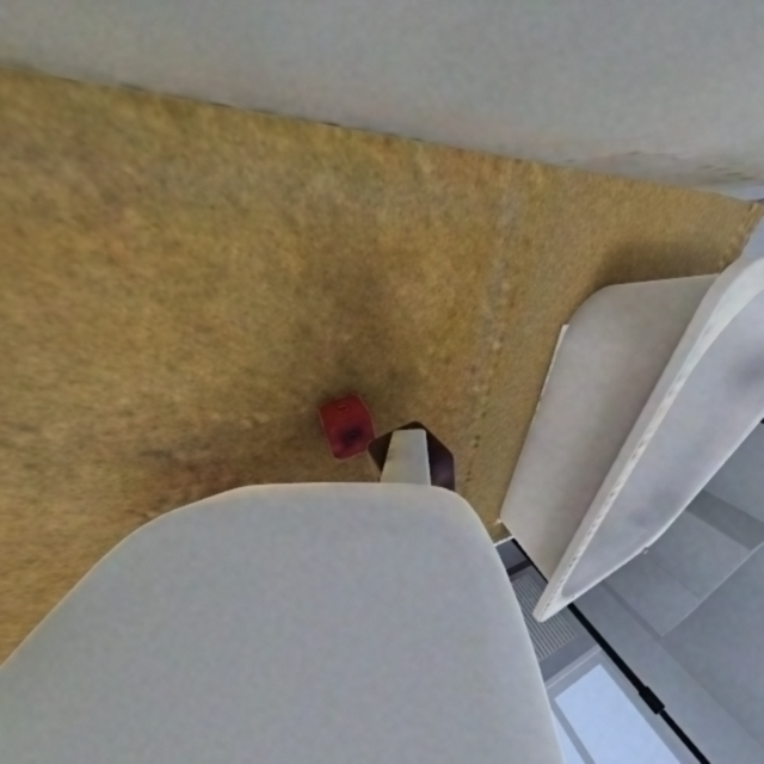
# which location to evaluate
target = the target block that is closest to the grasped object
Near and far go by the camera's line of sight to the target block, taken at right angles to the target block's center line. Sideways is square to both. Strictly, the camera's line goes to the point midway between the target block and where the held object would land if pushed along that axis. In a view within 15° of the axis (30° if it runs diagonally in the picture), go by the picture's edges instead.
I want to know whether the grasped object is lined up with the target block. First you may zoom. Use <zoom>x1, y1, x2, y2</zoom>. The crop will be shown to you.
<zoom>270, 340, 440, 510</zoom>
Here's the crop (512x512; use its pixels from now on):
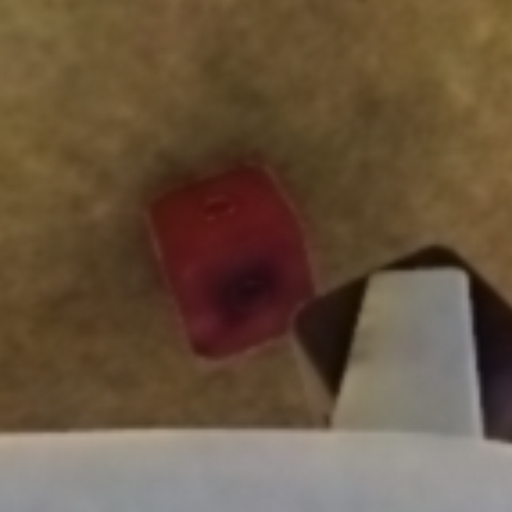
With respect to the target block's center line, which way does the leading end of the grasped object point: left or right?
Left
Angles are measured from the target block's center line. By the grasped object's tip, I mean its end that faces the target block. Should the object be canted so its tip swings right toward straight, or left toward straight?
Right
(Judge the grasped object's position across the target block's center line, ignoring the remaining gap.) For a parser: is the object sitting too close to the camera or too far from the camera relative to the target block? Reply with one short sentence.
It is too close to the camera.
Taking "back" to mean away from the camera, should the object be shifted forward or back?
back
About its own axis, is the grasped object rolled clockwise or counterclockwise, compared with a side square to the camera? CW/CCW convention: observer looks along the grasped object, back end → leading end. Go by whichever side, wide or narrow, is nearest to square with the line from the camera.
Clockwise
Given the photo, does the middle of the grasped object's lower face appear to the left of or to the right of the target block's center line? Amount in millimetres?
20.2 mm right
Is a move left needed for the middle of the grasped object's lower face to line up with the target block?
Yes
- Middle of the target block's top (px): [250, 298]
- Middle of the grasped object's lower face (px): [377, 333]
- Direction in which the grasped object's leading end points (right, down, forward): [-0.42, -0.40, 0.82]
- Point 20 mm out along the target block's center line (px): [276, 355]
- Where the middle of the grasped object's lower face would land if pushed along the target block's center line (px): [322, 249]
